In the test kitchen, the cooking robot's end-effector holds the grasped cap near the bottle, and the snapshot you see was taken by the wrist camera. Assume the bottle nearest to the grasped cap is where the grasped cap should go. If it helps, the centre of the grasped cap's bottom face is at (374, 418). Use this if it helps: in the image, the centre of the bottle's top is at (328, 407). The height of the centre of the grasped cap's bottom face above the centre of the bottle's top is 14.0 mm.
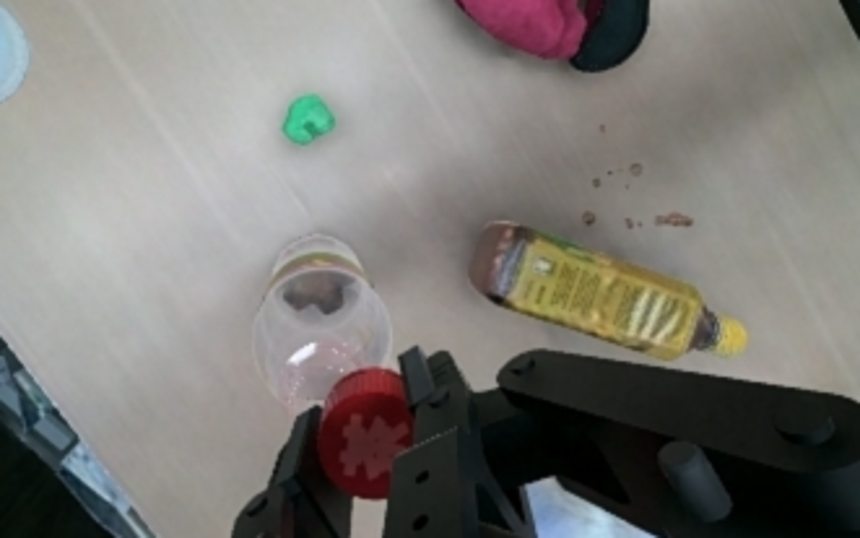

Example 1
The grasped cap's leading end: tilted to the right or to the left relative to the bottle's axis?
Right

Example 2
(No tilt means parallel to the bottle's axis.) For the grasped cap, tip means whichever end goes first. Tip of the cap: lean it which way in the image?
Left

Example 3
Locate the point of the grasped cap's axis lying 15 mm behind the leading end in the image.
(374, 446)

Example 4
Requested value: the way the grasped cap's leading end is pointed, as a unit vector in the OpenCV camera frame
[0.02, -0.07, 1.00]

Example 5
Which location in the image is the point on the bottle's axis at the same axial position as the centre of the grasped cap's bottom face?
(330, 429)

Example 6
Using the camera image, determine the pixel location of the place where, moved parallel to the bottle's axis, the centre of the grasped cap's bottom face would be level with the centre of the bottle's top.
(368, 396)
